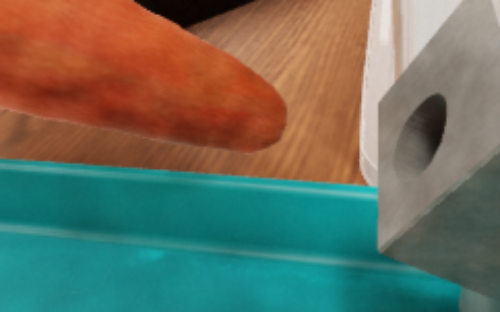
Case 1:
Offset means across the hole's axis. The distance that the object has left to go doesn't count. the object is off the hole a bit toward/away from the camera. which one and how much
toward, 2.0 mm

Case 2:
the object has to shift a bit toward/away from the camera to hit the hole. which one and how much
away, 2.0 mm

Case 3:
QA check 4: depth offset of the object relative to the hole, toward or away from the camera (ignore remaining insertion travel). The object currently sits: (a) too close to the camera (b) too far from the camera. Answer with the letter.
a

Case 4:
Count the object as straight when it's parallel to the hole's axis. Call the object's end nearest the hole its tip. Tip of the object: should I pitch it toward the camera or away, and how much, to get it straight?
Toward, 4.3°

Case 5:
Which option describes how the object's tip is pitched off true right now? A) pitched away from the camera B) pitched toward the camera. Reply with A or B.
A

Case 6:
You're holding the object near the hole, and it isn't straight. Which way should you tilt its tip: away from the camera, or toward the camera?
toward

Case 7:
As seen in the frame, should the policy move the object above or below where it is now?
Above
